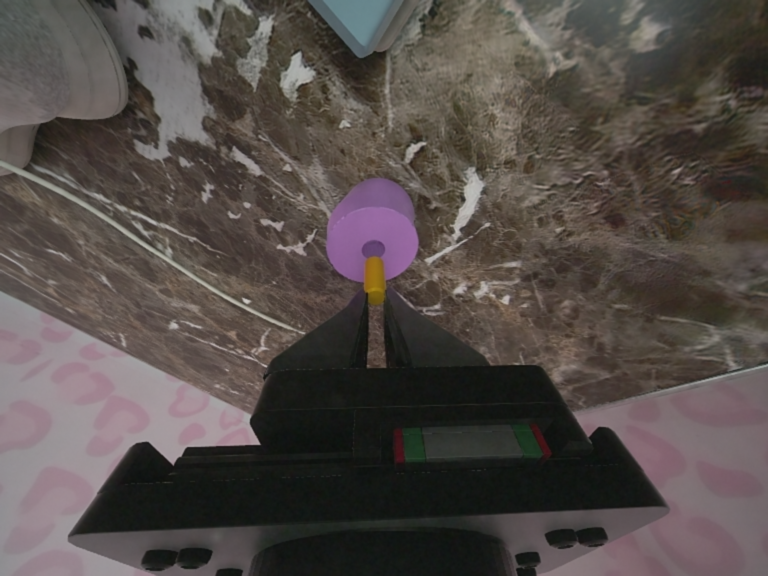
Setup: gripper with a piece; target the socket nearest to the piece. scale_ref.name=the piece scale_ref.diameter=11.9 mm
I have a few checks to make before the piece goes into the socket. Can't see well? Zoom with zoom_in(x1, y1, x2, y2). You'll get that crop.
zoom_in(330, 220, 430, 320)
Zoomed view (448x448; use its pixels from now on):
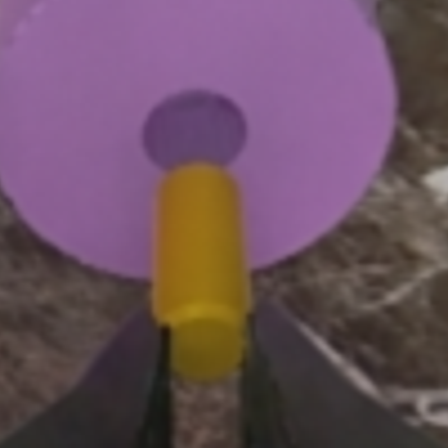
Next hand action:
Tilt the piece's back end 4 deg right and 7 deg to the far side, pivoting on its leading end. Shift the piece 4.2 mm to the near side. Then push it straight in.
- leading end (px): (198, 196)
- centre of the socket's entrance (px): (194, 135)
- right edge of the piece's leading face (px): (241, 190)
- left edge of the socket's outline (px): (141, 143)
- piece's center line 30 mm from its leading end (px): (203, 338)
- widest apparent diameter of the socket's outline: 106 px
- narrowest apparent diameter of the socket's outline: 85 px
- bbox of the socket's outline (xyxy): [142, 90, 247, 176]
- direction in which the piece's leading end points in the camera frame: [-0.05, -0.63, 0.78]
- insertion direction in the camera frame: [-0.13, -0.70, 0.70]
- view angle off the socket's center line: 37 deg
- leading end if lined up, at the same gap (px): (200, 171)
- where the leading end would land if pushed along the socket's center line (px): (192, 159)
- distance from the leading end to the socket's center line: 4.2 mm
